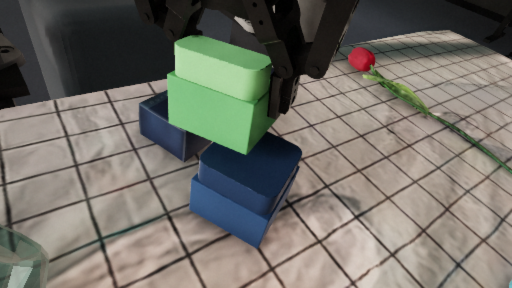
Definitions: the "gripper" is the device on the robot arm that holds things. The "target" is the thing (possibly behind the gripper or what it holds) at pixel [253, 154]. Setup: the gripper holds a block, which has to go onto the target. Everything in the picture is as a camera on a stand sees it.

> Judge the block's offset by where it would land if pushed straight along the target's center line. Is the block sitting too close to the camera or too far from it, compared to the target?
Too far
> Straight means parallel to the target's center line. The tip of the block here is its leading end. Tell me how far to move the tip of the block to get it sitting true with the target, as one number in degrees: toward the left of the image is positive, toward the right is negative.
3.1°
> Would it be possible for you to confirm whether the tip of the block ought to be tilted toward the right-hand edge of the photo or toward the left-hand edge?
It ought to be tilted toward the left-hand edge.
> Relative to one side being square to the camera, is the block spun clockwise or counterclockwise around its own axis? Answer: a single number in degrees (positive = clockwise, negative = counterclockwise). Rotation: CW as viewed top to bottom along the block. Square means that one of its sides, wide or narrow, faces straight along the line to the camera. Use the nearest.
26.2
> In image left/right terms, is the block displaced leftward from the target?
Yes
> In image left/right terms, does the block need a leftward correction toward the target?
No
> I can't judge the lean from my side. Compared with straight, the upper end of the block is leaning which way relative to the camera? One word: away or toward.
away
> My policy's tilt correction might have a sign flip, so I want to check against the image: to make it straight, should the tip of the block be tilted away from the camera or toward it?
The tip should be tilted away from the camera.
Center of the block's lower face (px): (228, 119)
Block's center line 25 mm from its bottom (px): (231, 89)
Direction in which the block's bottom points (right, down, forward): [-0.14, 0.79, 0.59]
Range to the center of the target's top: 21.4 cm
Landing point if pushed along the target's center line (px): (227, 125)
